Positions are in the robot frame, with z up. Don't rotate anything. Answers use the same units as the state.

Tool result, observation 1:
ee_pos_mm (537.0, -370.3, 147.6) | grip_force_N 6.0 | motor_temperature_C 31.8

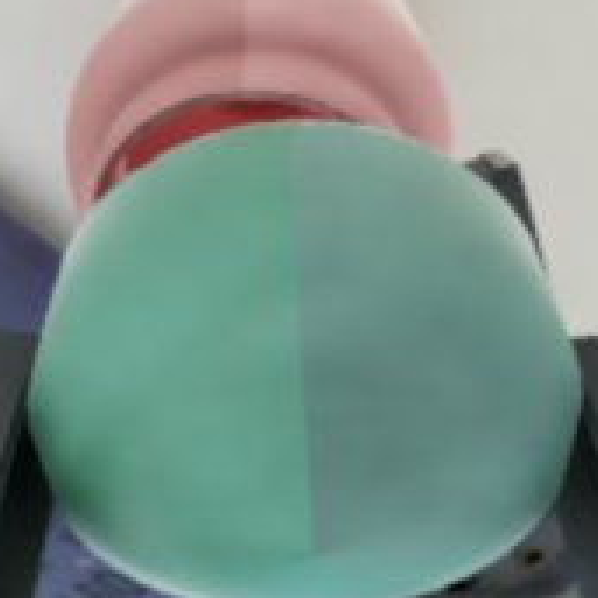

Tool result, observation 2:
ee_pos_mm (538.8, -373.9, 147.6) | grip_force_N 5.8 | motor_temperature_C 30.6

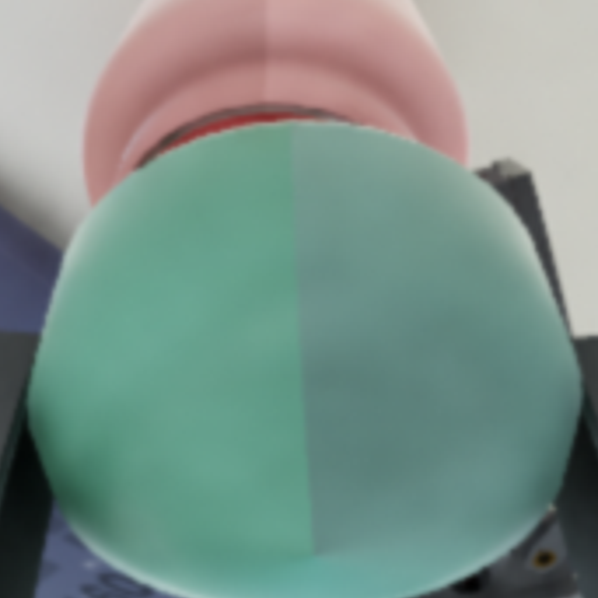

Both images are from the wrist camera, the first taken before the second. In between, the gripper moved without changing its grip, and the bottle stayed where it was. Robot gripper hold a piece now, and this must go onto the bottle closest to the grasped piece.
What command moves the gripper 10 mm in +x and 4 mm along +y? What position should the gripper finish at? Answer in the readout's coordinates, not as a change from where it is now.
(548.8, -369.9, 147.6)
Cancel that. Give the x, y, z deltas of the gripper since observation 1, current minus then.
(1.8, -3.6, 0.0)
